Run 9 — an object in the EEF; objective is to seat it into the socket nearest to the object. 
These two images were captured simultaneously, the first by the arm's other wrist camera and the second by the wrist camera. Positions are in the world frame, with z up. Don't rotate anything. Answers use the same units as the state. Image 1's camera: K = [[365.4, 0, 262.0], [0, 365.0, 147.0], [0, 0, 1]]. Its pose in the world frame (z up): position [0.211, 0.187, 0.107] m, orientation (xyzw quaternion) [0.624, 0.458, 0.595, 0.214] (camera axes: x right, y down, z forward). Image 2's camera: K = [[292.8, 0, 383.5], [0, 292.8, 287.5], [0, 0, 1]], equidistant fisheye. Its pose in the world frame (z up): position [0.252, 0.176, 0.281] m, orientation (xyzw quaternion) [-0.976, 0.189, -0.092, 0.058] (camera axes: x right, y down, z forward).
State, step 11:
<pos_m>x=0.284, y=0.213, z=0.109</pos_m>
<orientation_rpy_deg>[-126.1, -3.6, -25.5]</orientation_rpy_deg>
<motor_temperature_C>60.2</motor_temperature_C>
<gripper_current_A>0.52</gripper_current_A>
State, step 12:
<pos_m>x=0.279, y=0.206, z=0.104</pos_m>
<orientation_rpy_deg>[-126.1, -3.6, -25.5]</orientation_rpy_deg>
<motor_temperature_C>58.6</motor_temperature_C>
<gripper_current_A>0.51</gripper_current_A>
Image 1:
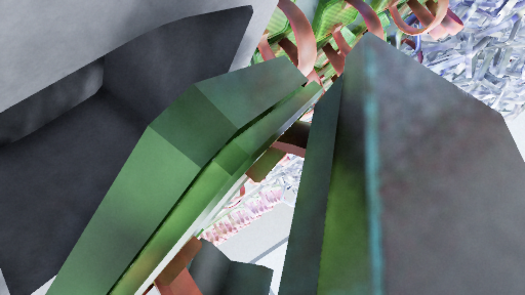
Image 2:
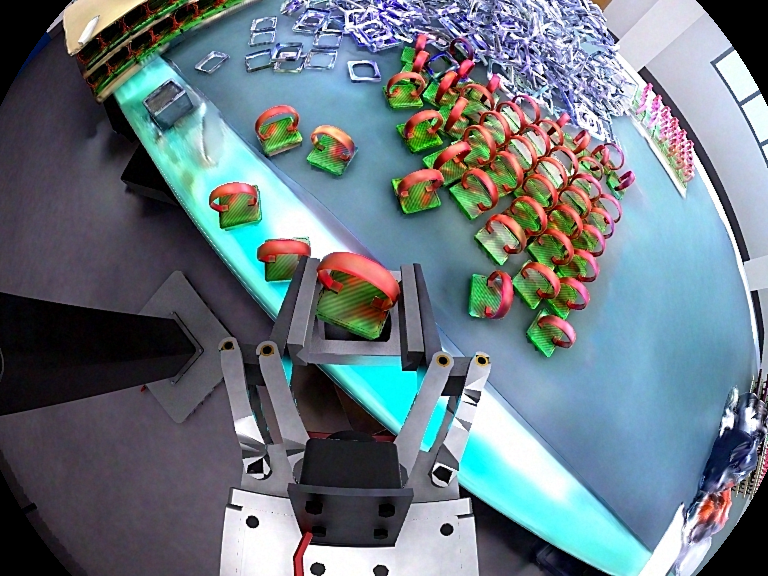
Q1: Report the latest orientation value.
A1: [-126.1, -3.6, -25.5]

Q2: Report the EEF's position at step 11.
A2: x=0.284, y=0.213, z=0.109

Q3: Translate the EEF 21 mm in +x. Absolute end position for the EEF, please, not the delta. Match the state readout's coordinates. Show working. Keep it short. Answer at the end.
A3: Now at x=0.279, y=0.206, z=0.104
Move by x=0.021, y=0.000, z=0.000
x: 0.279 + 0.021 = 0.300
y: 0.206 + 0.000 = 0.206
z: 0.104 + 0.000 = 0.104
So: x=0.300, y=0.206, z=0.104

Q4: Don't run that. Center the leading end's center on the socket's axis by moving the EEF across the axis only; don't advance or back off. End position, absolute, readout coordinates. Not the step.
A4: x=0.277, y=0.203, z=0.105
